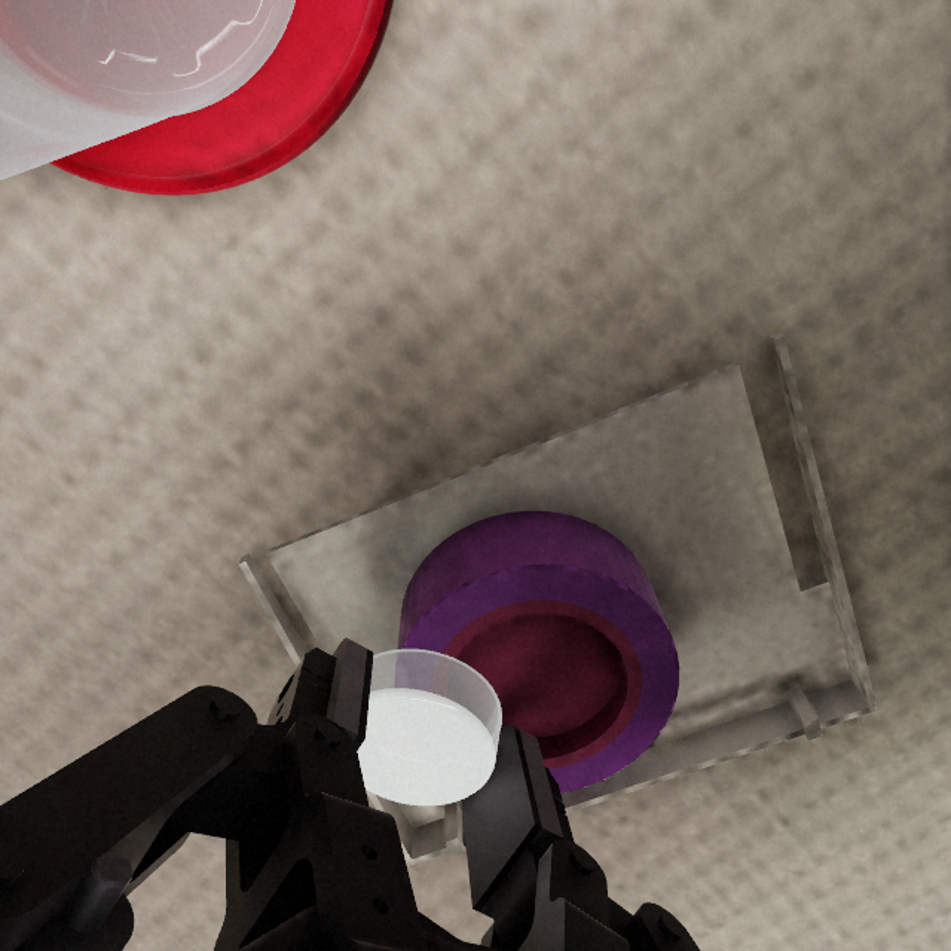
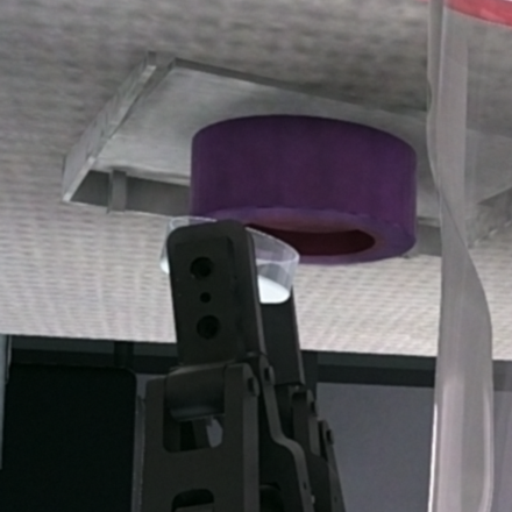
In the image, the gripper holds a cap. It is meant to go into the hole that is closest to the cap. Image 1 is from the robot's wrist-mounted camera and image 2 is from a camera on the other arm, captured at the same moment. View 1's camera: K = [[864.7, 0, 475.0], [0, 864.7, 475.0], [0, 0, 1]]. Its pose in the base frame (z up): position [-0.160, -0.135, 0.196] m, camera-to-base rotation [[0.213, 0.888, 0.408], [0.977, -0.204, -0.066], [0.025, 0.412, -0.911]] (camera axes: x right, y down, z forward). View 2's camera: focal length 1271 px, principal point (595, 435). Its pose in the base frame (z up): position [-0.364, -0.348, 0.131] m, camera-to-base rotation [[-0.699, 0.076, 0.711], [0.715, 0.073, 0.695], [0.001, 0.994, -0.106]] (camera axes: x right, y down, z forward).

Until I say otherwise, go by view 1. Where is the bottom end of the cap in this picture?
(421, 708)
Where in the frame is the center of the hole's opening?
(537, 689)
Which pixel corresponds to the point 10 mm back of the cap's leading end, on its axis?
(413, 743)
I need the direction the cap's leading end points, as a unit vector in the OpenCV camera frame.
[0.12, -0.53, 0.84]
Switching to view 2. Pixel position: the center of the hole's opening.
(304, 238)
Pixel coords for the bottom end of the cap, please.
(234, 240)
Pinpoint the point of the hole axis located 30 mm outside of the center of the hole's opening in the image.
(302, 335)
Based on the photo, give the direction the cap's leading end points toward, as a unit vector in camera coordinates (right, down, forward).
[0.19, -0.97, 0.15]
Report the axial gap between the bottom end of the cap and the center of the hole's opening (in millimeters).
6.6
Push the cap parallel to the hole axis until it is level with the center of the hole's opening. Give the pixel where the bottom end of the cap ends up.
(235, 218)
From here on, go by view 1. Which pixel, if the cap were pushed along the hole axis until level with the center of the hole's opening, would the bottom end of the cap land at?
(422, 690)
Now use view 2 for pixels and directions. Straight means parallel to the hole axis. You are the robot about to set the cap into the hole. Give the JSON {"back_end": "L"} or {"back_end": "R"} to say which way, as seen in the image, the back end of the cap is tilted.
{"back_end": "L"}
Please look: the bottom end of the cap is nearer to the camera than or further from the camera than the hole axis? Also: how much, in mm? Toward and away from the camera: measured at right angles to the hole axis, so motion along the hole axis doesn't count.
18.6 mm nearer
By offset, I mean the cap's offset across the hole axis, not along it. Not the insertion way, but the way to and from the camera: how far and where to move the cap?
18.6 mm farther from the camera
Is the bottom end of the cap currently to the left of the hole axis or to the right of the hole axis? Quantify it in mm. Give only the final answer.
20.1 mm left
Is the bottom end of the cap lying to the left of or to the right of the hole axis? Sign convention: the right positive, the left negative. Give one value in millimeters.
-20.1
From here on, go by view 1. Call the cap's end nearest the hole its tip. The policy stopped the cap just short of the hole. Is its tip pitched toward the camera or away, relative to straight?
Its tip is pitched toward the camera.
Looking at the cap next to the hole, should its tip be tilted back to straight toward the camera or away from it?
Its tip should be tilted back away from the camera.
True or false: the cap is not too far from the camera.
True
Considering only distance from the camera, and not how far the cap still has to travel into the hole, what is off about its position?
It is too close to the camera
